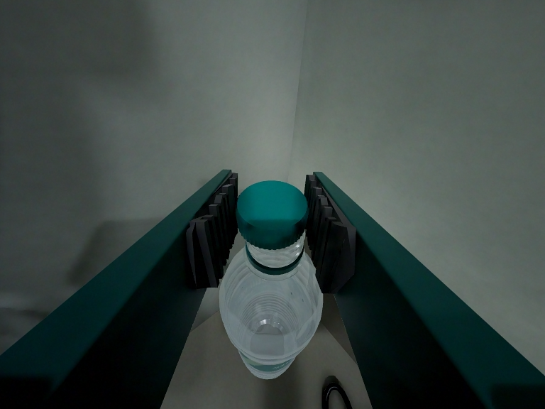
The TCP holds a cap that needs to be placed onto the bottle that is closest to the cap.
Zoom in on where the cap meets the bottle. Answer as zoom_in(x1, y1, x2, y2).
zoom_in(220, 170, 330, 280)
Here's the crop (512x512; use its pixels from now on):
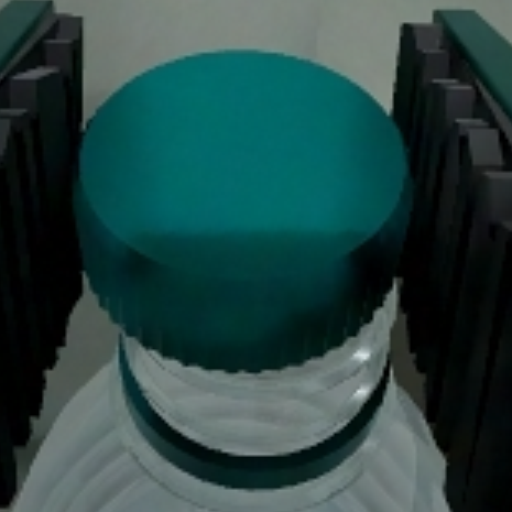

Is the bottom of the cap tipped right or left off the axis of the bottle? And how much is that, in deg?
Right, 1°
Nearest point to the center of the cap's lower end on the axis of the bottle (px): (261, 254)

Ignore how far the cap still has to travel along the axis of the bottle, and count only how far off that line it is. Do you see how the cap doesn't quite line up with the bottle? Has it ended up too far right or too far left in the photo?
It's ended up too far left.

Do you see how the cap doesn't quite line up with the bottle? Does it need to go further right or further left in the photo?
It needs to go further right.
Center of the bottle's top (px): (259, 273)
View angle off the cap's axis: 40°
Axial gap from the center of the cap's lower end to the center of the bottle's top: 2.9 mm
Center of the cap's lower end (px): (241, 232)

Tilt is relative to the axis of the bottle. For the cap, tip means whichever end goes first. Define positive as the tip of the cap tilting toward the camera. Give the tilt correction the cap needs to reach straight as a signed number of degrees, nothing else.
4

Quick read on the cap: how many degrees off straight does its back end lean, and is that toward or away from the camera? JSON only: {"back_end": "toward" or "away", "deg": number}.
{"back_end": "toward", "deg": 4}
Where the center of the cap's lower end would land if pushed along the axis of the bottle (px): (240, 252)

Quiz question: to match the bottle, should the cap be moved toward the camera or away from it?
Toward it

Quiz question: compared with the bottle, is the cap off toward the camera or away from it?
Away from it
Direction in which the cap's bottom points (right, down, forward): [-0.02, 0.70, 0.71]
